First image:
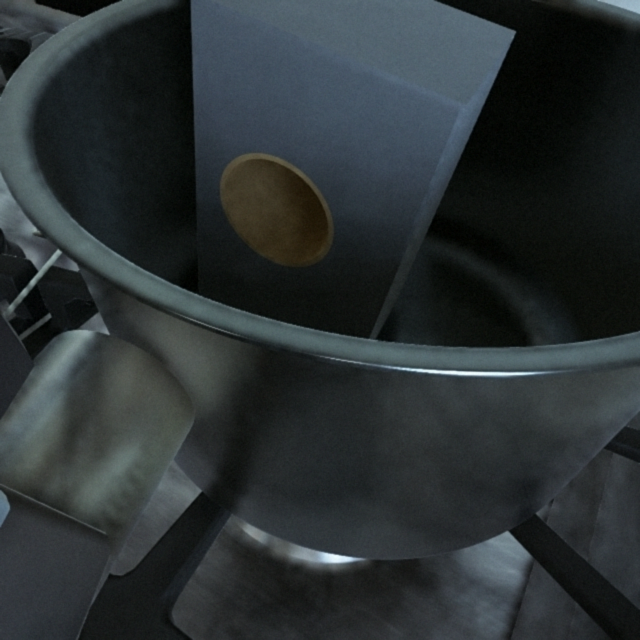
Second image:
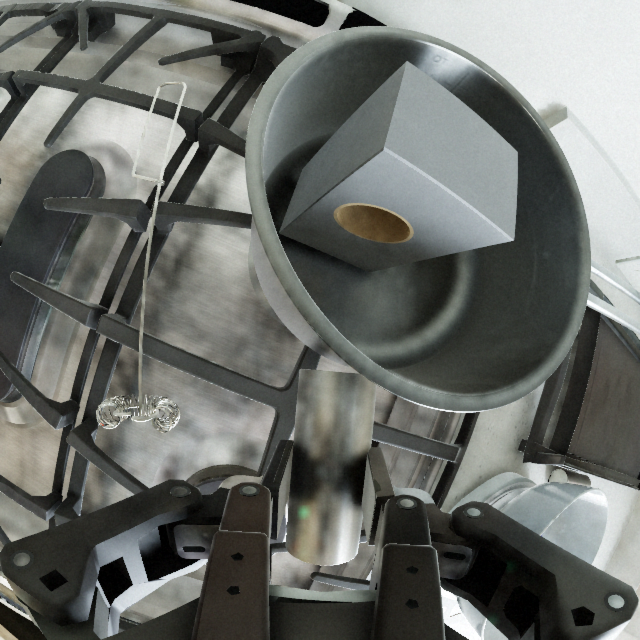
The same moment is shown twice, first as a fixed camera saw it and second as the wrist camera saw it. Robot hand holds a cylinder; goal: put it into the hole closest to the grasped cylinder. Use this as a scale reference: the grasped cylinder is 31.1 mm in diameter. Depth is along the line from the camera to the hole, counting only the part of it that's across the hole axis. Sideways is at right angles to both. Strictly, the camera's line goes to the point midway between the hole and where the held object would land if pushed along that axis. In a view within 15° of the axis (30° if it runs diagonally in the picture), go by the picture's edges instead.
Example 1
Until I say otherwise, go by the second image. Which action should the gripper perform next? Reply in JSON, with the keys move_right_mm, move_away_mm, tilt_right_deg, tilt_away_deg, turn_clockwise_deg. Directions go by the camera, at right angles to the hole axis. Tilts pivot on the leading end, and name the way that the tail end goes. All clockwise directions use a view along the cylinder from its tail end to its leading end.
{"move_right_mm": -2.6, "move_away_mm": 0.2, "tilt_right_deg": -12, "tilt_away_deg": 1, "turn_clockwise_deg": 0}
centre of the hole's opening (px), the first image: (274, 214)
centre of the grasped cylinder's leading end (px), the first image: (121, 388)
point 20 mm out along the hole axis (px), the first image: (235, 256)
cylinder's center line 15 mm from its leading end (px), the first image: (75, 452)
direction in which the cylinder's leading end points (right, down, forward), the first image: [0.27, -0.65, 0.71]
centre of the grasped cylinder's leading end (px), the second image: (338, 372)
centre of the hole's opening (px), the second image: (373, 224)
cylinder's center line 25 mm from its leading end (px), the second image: (333, 433)
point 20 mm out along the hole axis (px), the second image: (361, 266)
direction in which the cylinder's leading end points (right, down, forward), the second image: [0.09, -0.98, 0.16]
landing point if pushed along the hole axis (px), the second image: (379, 226)
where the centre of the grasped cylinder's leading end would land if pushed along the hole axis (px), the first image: (282, 214)
